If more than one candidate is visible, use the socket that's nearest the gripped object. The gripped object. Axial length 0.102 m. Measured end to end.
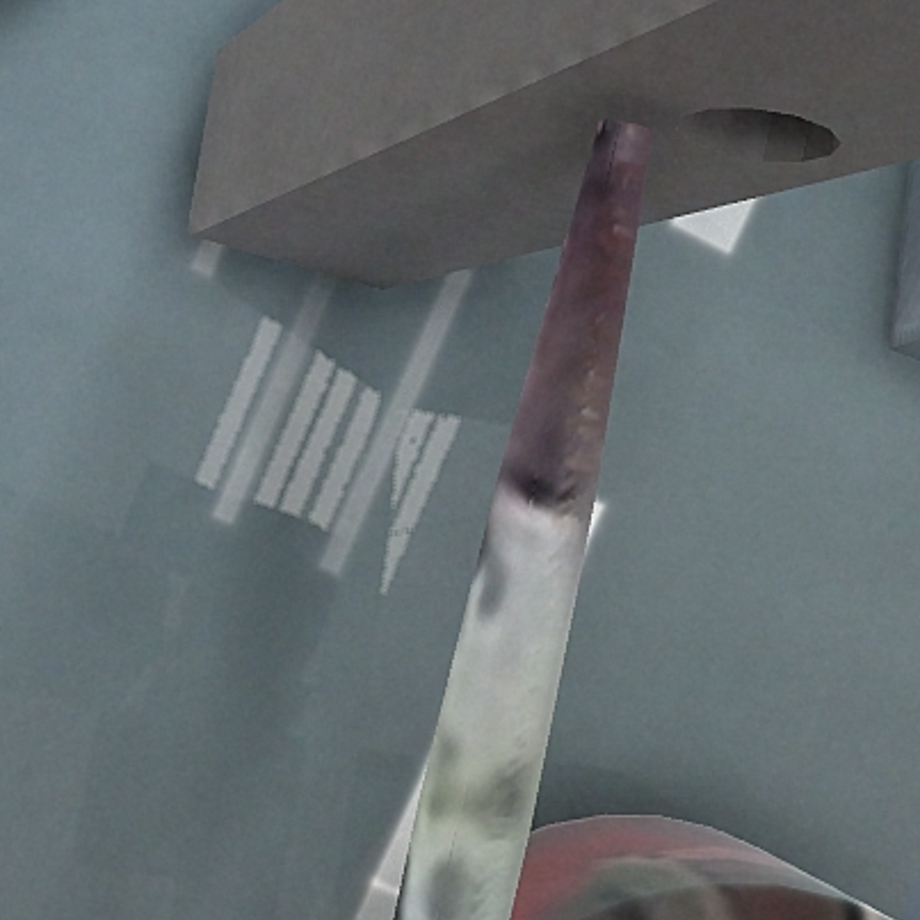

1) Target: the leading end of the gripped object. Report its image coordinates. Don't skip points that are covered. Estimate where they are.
[626, 126]
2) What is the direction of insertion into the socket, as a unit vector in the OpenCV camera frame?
[0.18, -0.98, -0.07]
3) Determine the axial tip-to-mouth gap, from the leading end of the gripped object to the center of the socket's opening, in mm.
1.3 mm
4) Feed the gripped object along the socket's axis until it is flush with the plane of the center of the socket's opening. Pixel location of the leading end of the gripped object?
[629, 107]
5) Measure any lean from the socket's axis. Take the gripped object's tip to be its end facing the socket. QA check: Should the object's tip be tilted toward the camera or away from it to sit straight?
The tip should be tilted 8.2° away from the camera.
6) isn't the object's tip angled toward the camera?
yes
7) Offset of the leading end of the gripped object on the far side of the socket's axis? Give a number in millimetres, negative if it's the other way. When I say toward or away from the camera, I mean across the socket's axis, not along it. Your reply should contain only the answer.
-2.6
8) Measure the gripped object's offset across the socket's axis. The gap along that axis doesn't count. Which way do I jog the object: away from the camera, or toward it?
away
